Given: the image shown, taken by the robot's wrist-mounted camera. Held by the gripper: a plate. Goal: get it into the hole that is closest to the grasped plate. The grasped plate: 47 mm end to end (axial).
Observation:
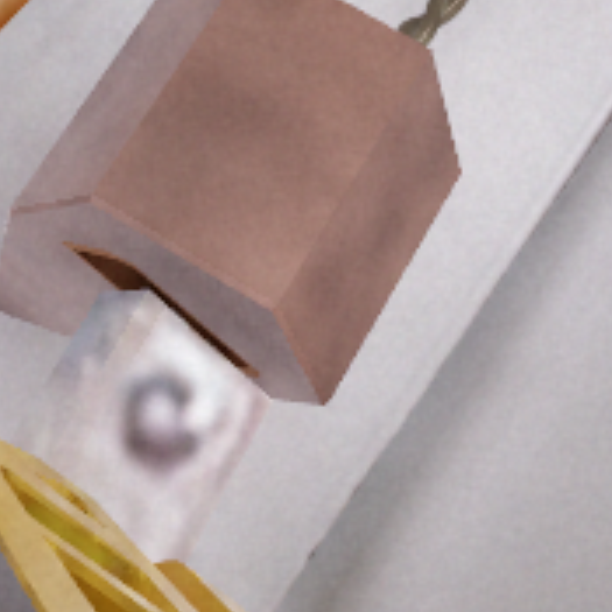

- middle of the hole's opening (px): [163, 309]
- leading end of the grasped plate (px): [196, 339]
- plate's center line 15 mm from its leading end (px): [106, 497]
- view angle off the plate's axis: 69°
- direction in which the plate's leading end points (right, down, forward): [0.48, -0.82, 0.31]
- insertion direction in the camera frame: [0.52, -0.82, 0.24]

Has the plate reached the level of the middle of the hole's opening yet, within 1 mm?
no
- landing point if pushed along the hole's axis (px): [220, 300]
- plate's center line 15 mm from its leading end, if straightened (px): [98, 495]

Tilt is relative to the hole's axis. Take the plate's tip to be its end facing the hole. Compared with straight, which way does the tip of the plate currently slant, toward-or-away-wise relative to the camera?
Away from the camera

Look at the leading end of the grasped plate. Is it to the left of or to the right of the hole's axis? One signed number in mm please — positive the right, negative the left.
4

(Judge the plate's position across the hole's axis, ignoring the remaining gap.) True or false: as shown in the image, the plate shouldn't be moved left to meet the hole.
False

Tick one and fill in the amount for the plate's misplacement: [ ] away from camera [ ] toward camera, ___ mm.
Toward camera, 11 mm

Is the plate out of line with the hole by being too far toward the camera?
Yes
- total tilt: 4°
